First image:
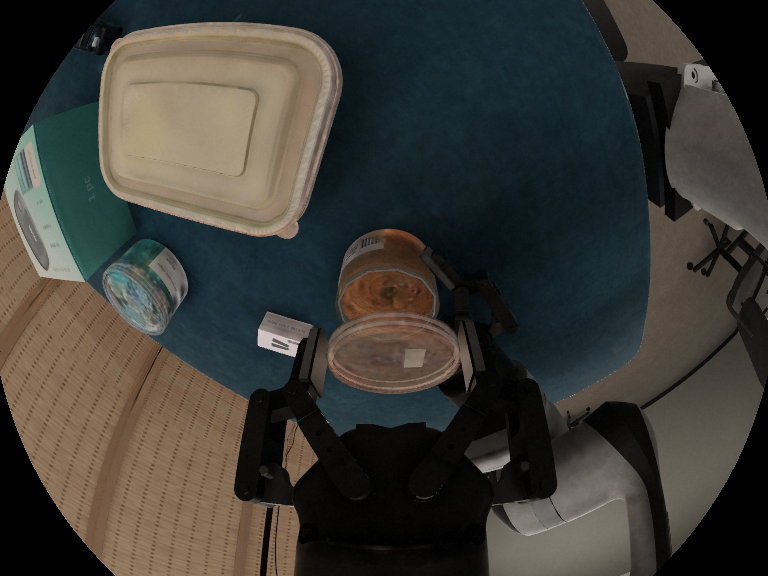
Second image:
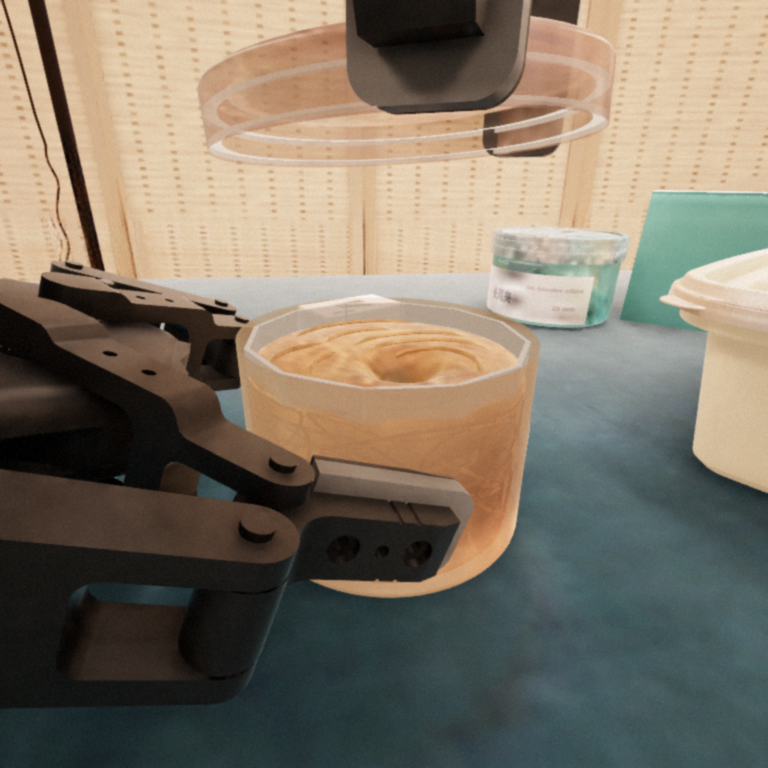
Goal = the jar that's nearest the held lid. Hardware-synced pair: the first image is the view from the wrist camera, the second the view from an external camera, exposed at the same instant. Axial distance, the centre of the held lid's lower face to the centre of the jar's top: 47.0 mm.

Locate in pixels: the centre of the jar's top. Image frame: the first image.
(387, 309)
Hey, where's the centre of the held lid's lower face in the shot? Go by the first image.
(393, 352)
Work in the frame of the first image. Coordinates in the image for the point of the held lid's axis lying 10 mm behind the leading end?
(393, 365)
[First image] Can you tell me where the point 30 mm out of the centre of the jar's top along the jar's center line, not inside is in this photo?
(387, 338)
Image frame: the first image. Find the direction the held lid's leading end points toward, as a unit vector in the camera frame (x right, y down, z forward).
[0.01, -0.70, 0.71]
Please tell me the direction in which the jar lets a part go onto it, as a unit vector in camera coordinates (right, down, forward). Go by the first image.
[0.00, -0.64, 0.77]
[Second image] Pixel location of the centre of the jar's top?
(387, 333)
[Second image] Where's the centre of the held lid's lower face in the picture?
(403, 147)
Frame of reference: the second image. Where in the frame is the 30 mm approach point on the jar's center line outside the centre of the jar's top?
(389, 222)
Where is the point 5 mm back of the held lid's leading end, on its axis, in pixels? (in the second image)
(402, 123)
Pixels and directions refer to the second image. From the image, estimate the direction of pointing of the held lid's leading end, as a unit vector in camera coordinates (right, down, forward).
[0.06, 0.93, 0.36]
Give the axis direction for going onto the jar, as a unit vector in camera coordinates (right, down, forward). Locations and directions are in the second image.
[-0.02, 0.92, 0.40]
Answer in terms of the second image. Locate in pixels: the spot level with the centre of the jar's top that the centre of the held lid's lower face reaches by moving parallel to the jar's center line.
(397, 340)
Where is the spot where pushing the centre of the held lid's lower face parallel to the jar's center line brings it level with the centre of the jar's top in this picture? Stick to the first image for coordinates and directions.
(392, 304)
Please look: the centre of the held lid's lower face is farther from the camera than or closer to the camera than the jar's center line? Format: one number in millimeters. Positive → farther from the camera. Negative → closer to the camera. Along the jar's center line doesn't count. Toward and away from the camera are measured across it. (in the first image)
-5
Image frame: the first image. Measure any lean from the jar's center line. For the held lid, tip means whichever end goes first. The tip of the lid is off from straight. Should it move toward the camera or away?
away
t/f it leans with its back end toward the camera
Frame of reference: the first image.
false
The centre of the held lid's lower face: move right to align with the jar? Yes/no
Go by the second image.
no
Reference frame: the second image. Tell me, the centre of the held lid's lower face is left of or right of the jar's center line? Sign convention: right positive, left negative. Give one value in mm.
+3
